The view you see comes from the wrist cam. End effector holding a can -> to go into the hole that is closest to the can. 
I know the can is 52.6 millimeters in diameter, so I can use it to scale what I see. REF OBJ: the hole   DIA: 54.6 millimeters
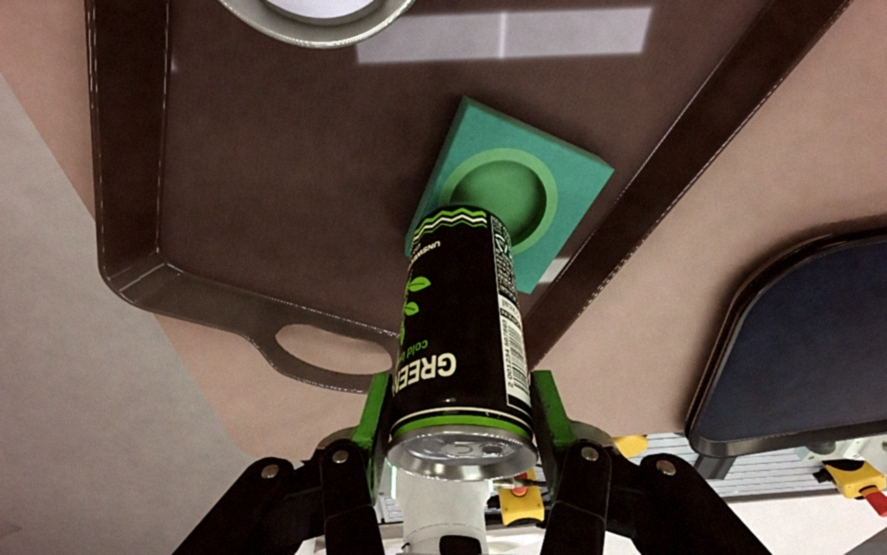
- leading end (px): [460, 232]
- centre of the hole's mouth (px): [497, 208]
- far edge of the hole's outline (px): [507, 248]
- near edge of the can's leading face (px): [448, 202]
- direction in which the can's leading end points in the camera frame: [0.03, -0.74, 0.67]
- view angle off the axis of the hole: 28°
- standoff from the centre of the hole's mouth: 6.0 mm
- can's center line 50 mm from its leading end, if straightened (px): [471, 287]
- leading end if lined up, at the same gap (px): [499, 213]
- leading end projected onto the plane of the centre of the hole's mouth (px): [459, 227]

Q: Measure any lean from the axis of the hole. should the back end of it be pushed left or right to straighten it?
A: right

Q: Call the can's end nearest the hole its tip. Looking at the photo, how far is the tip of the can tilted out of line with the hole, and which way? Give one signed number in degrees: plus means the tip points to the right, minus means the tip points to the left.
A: 9°

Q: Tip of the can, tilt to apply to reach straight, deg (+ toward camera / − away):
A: -10°

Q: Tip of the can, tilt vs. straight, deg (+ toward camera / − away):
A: 10°

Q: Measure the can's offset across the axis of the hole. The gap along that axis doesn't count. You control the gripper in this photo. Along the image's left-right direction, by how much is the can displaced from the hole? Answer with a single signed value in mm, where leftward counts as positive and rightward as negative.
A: +23.2 mm

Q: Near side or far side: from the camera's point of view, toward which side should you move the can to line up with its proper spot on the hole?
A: Near side
